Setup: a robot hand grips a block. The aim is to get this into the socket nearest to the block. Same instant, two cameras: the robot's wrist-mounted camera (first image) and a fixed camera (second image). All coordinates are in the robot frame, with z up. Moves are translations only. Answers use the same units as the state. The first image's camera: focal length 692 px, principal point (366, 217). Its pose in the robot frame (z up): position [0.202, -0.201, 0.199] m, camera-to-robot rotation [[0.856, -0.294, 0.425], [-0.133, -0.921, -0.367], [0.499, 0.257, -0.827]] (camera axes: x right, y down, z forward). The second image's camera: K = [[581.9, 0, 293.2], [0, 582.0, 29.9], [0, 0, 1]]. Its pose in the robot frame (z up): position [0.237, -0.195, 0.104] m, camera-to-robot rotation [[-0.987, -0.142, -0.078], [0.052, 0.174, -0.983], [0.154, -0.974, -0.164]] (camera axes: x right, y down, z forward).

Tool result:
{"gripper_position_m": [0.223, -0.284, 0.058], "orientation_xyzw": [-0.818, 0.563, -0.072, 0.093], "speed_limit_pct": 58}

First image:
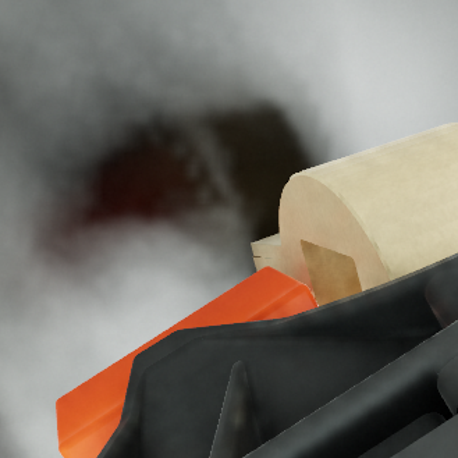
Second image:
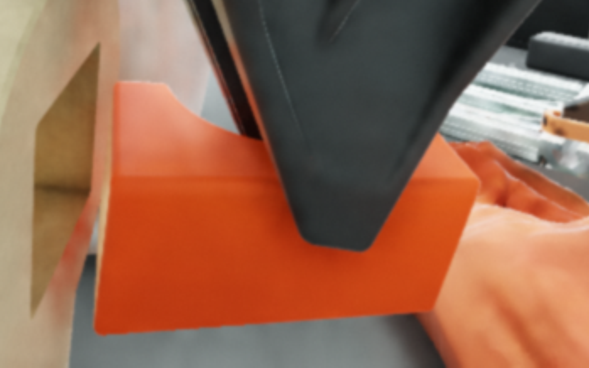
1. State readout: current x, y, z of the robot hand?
[0.223, -0.284, 0.058]
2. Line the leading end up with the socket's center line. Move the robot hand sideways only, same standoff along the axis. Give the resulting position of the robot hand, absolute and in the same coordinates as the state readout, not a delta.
[0.223, -0.279, 0.065]
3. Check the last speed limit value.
58%
